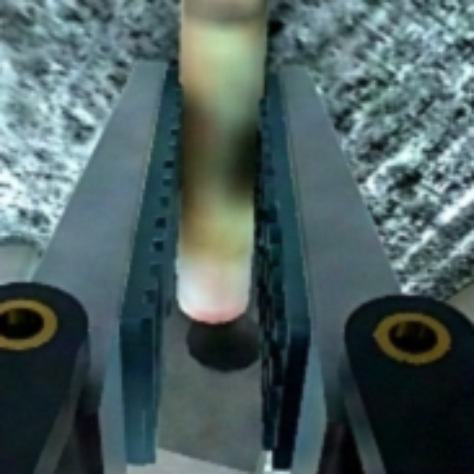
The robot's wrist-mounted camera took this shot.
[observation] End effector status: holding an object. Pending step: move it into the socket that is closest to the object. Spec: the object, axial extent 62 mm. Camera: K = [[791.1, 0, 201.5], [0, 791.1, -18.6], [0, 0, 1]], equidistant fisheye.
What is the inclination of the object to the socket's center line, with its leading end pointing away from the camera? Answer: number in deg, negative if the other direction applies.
-8

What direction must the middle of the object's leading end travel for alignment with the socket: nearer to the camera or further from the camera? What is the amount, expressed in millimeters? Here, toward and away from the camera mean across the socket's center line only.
7 mm nearer

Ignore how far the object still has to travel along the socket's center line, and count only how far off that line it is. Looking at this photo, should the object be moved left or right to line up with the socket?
It should be moved right.

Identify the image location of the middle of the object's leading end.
(212, 304)

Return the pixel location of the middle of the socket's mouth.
(225, 340)

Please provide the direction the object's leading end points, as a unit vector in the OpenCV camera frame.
[-0.02, 0.95, 0.32]

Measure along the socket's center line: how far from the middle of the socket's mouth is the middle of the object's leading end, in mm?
2 mm

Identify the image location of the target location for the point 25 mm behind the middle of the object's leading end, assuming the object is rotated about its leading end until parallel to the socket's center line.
(217, 204)

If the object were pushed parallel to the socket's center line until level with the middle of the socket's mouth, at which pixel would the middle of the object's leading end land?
(212, 310)
